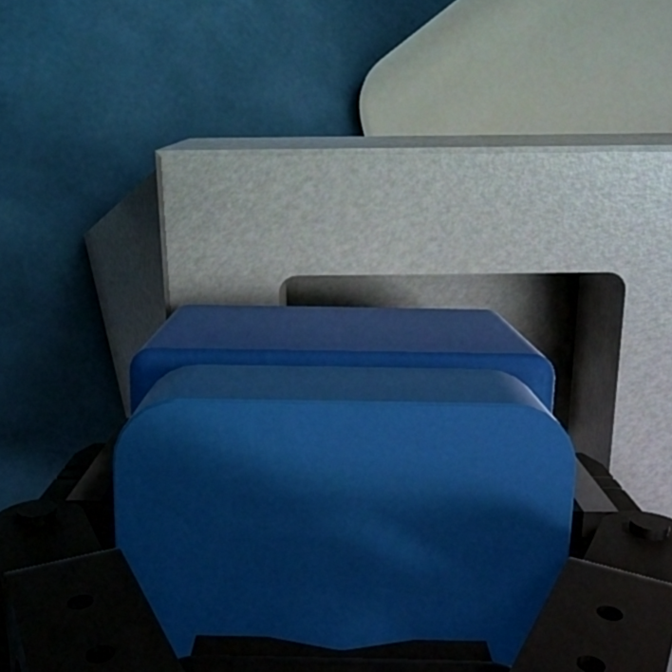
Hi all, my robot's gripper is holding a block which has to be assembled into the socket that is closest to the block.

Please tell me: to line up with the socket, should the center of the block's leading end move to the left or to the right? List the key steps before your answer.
Leading end at (334, 463), socket at (447, 435)
Gap along the axis ≈ 3.5 mm
Pushed straight in, it lands at (334, 456)
Its miss has a component of 115.2 px to the left
Scale that way ≈ 4.85 px/mm
Offset = 115.2 / 4.85 = 23.8 mm
So: right

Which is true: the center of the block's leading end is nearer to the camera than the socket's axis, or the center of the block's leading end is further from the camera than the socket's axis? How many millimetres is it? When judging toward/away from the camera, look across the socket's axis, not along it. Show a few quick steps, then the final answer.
Leading end at (334, 463), socket at (447, 435)
Gap along the axis ≈ 3.5 mm
Pushed straight in, it lands at (334, 456)
Its miss has a component of 0.5 px further from the camera
Scale that way ≈ 4.45 px/mm
Offset = 0.5 / 4.45 = 0.1 mm
So: further, 0.1 mm

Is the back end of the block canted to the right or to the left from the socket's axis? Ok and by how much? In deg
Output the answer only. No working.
right, 1 degree

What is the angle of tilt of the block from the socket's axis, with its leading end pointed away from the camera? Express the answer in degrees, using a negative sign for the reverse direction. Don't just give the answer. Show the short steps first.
Leading end at (334, 463)
50 mm back along its center line: (340, 598)
If it were straight, that would be at (339, 620)
The difference has a component of 20.9 px nearer to the camera
At about 6.12 px/mm, that's 20.9 / 6.12 = 3.4 mm
Its back end leans asin(3.4 / 50) = 4° that way, so its leading end points further from the camera
So: 4

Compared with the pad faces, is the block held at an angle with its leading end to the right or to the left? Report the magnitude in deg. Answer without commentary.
left, 1 degree

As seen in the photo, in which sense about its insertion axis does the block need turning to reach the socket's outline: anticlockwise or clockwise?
anticlockwise
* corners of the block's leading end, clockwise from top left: (171, 303), (504, 309), (485, 610), (177, 607)
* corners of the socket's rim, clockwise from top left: (278, 275), (627, 271), (599, 578), (286, 581)
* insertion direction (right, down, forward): [0.00, -0.26, 0.97]
